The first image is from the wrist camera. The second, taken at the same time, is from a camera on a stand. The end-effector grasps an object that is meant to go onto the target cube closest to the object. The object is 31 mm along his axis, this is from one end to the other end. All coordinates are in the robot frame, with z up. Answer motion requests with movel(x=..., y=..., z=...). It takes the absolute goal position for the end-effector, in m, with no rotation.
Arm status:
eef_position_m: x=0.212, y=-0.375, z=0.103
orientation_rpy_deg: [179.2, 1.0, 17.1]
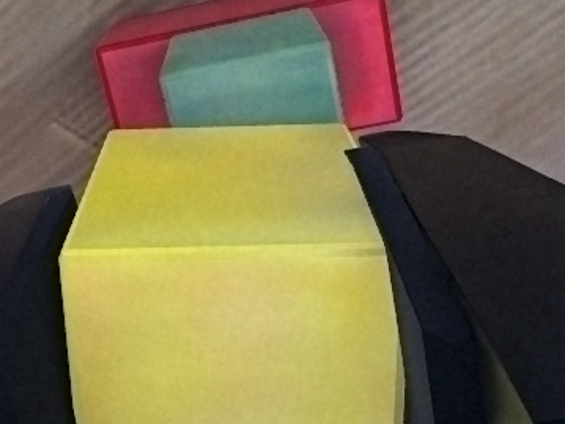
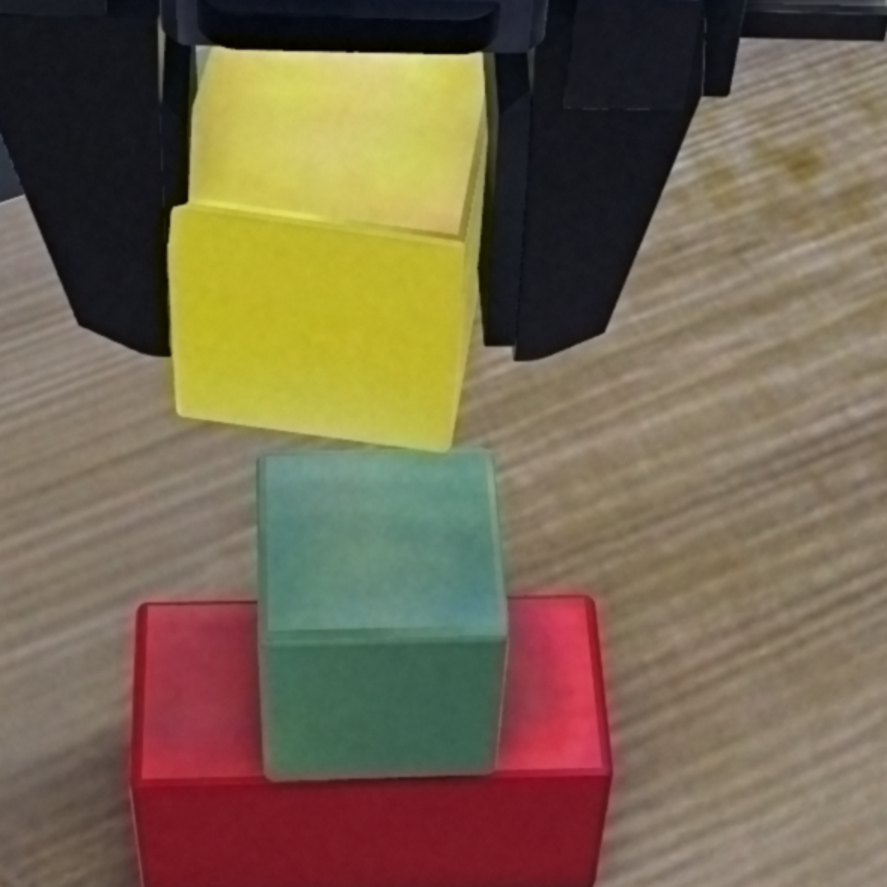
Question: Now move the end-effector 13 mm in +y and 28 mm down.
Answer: movel(x=0.212, y=-0.362, z=0.075)

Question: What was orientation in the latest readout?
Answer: [179.2, 1.0, 17.1]
